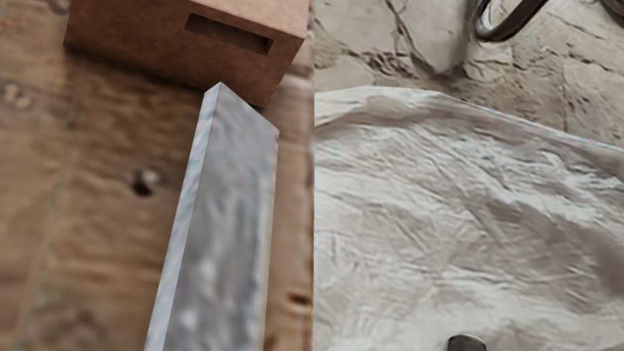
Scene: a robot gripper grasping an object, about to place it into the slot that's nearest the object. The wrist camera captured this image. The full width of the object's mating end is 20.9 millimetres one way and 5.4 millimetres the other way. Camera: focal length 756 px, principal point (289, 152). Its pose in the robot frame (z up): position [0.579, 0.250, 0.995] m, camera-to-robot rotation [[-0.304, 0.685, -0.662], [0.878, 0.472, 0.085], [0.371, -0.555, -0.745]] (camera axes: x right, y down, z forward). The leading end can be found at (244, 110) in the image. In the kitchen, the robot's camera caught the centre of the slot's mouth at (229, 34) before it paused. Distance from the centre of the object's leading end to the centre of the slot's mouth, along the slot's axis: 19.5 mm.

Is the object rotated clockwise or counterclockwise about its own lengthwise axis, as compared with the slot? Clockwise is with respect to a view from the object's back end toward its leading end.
clockwise

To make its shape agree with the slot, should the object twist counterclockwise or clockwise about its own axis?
counterclockwise

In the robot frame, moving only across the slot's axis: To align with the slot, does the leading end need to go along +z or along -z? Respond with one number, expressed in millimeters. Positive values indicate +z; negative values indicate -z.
3

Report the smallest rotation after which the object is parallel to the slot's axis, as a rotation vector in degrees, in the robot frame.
[-3, 9, 4]

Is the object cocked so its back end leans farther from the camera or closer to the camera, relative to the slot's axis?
closer

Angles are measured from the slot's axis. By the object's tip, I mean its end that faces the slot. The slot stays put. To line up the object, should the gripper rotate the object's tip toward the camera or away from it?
Rotate the tip 10.3° toward the camera.

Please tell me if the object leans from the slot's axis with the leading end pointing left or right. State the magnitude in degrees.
right, 1.3 deg

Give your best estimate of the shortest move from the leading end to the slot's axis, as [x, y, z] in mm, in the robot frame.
[1.9, -6.9, 3.3]

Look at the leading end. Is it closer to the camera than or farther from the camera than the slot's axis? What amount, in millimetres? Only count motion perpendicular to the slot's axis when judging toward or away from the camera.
farther, 5 mm

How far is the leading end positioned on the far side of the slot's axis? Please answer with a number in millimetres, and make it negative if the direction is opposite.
5
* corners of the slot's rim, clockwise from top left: (190, 12), (274, 40), (266, 56), (183, 29)
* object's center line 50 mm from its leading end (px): (218, 277)
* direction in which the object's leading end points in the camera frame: [0.05, -0.66, 0.75]
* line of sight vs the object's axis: 38.9 deg
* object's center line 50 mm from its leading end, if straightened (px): (220, 304)
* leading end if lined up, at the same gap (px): (220, 93)
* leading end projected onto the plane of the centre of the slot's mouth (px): (252, 52)
